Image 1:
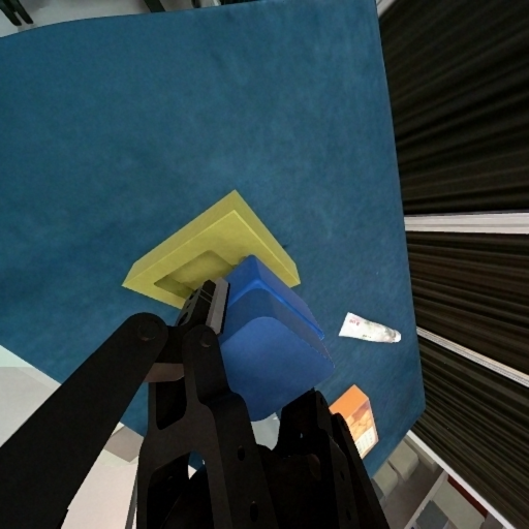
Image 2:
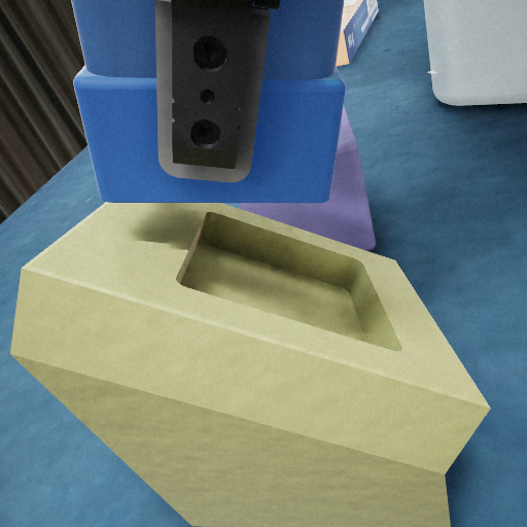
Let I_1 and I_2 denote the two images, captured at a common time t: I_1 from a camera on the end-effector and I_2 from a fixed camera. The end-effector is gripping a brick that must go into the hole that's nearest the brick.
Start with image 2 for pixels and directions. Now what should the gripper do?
Swing the brick's rear end 15° right and 18° away from the camera, pivoting on its leading end. Roll it 7° clockwise, as seen from its rear end. Shift the brick 34.2 mm right and 9.8 mm towards the camera. Then slide it straight in.
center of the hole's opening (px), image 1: (210, 286)
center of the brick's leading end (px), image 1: (250, 308)
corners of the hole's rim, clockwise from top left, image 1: (151, 284), (210, 248), (262, 289), (211, 311)
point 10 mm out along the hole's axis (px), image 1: (209, 296)
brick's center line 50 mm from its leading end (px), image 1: (259, 375)
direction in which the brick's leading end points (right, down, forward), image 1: [-0.16, -0.43, 0.89]
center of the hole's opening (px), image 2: (288, 269)
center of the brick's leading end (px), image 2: (220, 150)
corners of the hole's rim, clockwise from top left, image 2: (207, 210), (361, 260), (405, 354), (172, 283)
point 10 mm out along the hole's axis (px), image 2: (299, 243)
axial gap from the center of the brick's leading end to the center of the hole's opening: 27.7 mm
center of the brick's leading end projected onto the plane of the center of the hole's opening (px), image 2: (197, 227)
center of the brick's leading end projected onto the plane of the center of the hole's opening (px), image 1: (249, 278)
